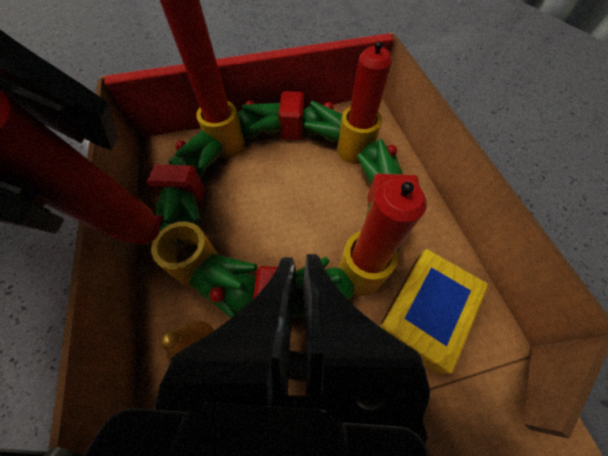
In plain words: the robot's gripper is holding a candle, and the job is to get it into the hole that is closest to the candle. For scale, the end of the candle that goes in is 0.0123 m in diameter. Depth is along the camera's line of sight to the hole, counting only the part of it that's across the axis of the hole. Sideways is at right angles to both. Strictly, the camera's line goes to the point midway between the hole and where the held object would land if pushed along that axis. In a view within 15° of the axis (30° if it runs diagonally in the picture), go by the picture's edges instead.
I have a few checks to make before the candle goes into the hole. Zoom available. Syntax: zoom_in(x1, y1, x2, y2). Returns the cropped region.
zoom_in(60, 110, 260, 310)
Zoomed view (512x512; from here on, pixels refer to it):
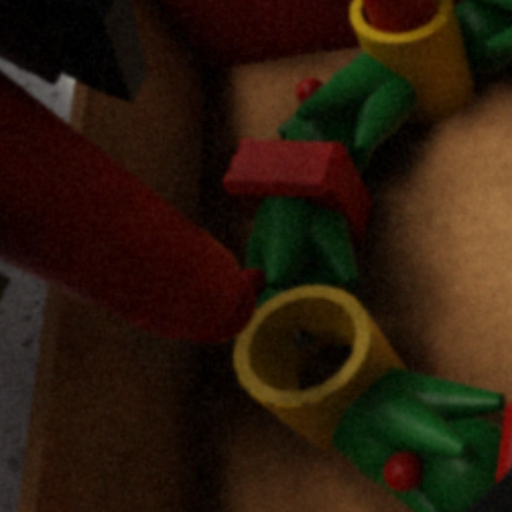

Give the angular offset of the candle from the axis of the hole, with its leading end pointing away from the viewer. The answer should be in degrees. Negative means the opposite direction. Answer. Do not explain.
6

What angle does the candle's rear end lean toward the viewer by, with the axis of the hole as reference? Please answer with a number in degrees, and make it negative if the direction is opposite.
6

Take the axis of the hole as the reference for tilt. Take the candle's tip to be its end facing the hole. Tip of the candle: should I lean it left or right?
Left.
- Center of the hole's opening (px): (302, 342)
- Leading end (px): (221, 309)
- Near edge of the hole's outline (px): (335, 374)
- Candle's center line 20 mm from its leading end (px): (145, 262)
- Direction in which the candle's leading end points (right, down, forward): [-0.01, 0.33, 0.94]
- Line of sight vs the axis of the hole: 34°
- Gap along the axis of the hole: 12.6 mm
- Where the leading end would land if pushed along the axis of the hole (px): (256, 342)
